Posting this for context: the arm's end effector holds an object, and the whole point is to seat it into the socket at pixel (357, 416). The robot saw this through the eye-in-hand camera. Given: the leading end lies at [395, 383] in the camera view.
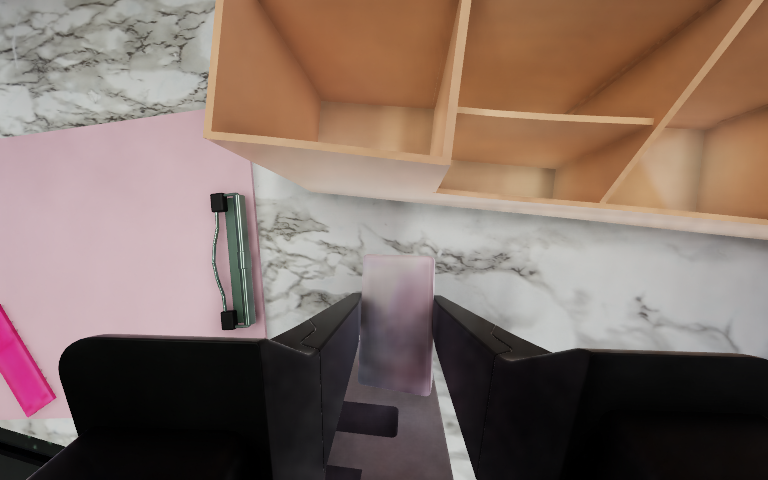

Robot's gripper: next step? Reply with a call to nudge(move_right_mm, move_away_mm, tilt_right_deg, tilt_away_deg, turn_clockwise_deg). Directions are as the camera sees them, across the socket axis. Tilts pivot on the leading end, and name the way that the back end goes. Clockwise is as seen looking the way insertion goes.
nudge(-14.9, -4.2, 0, -6, -10)

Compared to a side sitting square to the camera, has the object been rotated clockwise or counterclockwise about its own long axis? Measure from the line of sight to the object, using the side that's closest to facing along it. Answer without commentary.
clockwise

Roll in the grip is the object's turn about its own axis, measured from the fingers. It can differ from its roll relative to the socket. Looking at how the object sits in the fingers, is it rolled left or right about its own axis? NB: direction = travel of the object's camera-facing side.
left
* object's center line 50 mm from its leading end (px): [399, 264]
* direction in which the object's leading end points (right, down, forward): [-0.04, 1.00, -0.08]
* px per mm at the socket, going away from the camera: 1.8
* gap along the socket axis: 11.5 mm
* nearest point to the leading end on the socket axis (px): [359, 388]
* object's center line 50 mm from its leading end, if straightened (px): [400, 265]
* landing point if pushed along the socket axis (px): [394, 410]
